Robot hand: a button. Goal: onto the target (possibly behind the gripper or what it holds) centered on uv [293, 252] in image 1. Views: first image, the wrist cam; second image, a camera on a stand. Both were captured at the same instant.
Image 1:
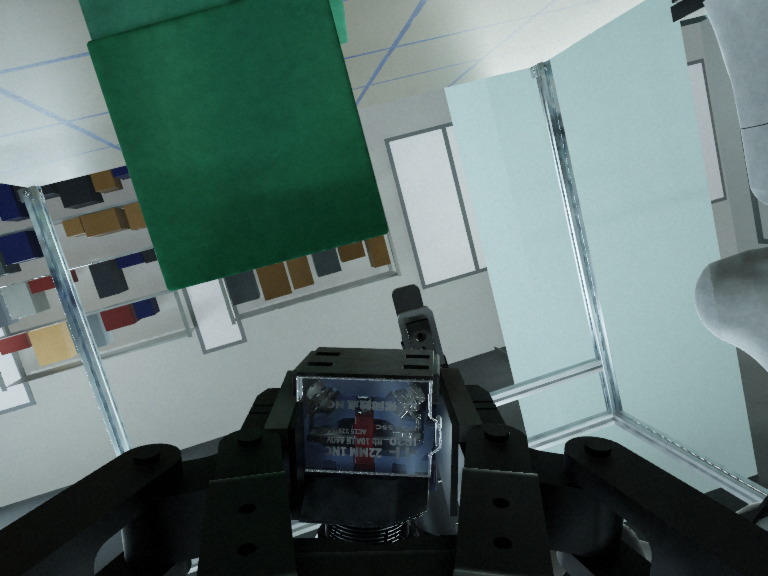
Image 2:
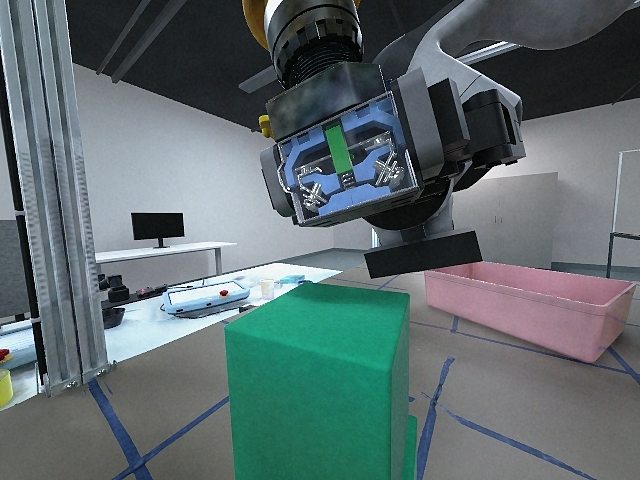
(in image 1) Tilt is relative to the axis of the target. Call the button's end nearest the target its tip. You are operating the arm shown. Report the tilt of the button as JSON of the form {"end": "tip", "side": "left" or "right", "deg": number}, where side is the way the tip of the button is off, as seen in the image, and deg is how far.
{"end": "tip", "side": "right", "deg": 15}

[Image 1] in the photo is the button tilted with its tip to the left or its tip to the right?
right

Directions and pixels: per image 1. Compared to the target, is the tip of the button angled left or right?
Right.

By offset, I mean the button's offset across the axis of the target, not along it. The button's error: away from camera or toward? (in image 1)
Toward the camera.

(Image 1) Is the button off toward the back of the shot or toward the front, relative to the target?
Toward the front

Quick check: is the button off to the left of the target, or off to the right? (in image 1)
It's off to the right.

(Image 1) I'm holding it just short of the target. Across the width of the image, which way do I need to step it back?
To the left.

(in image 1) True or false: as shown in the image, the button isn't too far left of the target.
True
